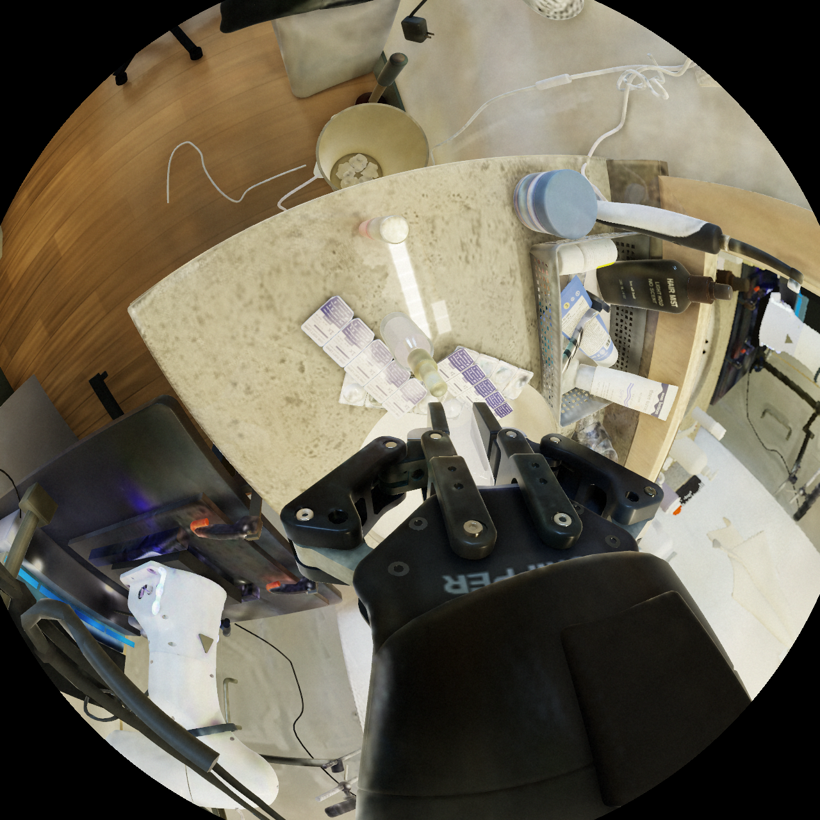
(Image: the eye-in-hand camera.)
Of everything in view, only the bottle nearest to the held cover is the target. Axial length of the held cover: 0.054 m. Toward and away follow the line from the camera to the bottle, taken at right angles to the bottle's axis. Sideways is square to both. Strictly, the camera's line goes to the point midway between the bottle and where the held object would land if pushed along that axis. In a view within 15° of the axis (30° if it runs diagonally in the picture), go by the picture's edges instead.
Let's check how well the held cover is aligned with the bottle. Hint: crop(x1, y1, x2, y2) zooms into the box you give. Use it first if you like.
crop(400, 370, 510, 480)
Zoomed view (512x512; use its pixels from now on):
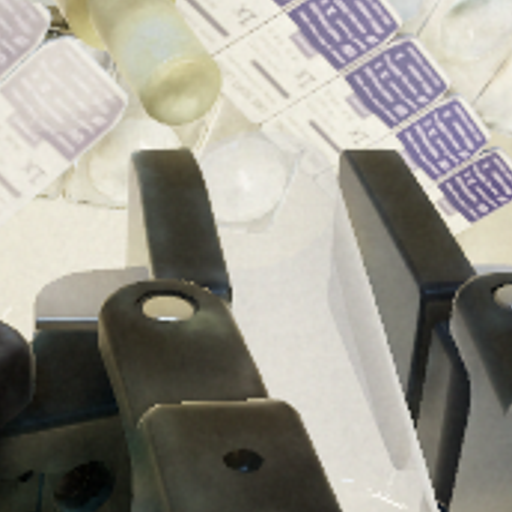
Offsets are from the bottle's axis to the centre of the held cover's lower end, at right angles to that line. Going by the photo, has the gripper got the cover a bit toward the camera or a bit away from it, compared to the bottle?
A bit toward the camera, 2.7 mm.
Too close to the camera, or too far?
Too close.
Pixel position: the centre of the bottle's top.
x=184, y=92
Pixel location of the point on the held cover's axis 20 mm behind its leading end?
x=281, y=312
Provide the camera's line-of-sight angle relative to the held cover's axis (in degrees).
39
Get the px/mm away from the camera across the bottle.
5.8
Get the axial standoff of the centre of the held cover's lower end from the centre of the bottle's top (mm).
29.9
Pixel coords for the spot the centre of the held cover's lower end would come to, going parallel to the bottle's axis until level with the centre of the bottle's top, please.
x=172, y=81
